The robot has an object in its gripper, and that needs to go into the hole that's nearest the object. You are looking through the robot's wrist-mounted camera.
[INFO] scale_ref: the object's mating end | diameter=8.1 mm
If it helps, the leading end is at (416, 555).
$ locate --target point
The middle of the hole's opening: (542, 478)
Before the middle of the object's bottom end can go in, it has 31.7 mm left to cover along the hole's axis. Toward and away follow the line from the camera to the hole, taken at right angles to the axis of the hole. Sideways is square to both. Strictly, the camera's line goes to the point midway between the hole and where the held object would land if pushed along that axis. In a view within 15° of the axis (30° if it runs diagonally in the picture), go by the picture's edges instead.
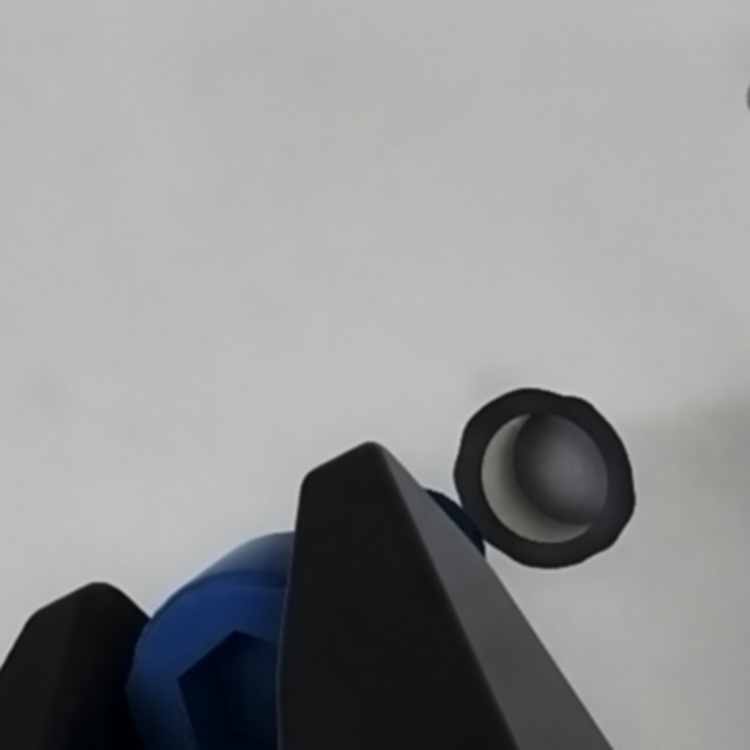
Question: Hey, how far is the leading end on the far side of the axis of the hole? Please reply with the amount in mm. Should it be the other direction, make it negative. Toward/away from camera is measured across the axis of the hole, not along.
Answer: -0.2

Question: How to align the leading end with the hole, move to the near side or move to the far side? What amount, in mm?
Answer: far side, 0.2 mm

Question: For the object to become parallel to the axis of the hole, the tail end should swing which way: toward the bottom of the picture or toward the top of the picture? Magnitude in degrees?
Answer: up, 5 degrees
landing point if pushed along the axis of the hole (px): (547, 483)

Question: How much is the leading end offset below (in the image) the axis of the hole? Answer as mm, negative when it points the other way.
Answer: +0.5
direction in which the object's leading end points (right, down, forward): [0.37, -0.05, 0.93]
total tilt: 6 degrees
